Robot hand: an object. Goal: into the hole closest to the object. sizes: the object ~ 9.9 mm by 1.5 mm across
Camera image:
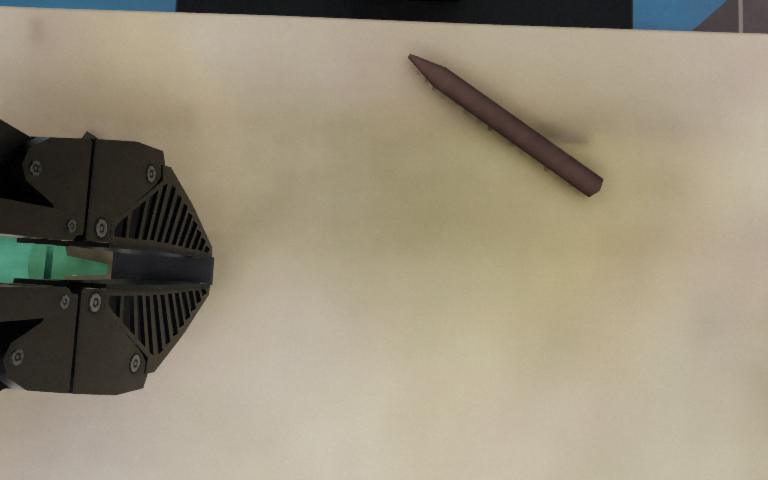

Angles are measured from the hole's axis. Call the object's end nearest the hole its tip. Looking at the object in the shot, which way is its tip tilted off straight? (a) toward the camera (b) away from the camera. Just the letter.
b
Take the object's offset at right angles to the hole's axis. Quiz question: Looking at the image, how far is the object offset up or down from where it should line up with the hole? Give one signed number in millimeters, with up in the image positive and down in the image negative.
+0.7 mm
